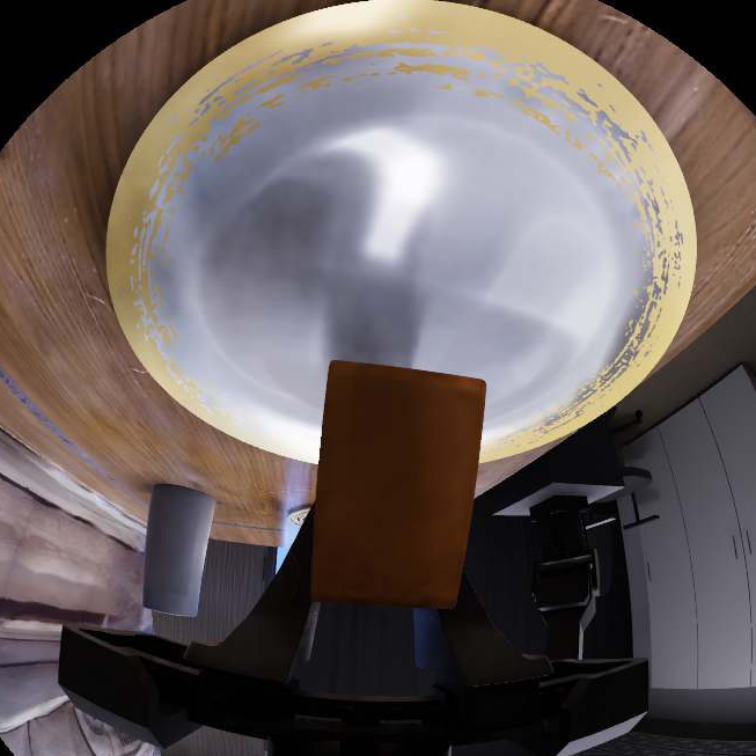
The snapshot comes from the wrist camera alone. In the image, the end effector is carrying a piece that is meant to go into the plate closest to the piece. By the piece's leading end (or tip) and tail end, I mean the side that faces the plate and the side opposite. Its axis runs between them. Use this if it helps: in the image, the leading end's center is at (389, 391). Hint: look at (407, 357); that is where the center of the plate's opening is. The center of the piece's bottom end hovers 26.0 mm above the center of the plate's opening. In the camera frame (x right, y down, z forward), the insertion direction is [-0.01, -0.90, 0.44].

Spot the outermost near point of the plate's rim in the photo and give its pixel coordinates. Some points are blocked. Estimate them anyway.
(402, 8)

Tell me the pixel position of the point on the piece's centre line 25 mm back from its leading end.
(381, 462)

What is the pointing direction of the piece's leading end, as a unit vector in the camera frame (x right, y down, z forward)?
[0.11, -0.99, -0.04]

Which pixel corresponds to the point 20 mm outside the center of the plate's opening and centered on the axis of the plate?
(408, 396)

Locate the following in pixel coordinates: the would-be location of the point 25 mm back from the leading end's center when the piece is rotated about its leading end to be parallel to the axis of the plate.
(390, 456)

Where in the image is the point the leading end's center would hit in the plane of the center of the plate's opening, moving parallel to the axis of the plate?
(389, 338)

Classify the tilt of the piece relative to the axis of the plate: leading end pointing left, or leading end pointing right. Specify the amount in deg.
right, 7.5°

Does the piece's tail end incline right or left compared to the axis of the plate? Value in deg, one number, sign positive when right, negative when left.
-7.5

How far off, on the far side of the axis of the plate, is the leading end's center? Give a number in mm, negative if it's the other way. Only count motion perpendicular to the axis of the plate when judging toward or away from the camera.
-12.4

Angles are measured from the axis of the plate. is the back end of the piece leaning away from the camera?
yes

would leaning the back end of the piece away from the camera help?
no

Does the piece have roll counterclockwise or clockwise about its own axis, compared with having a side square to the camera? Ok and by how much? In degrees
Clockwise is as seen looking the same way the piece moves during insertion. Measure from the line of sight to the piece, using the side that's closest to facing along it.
clockwise, 4.6°

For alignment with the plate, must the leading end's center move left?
no

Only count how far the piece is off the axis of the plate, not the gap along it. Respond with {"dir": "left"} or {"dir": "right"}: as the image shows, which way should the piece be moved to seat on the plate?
{"dir": "right"}

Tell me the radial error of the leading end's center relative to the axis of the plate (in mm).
14.2 mm
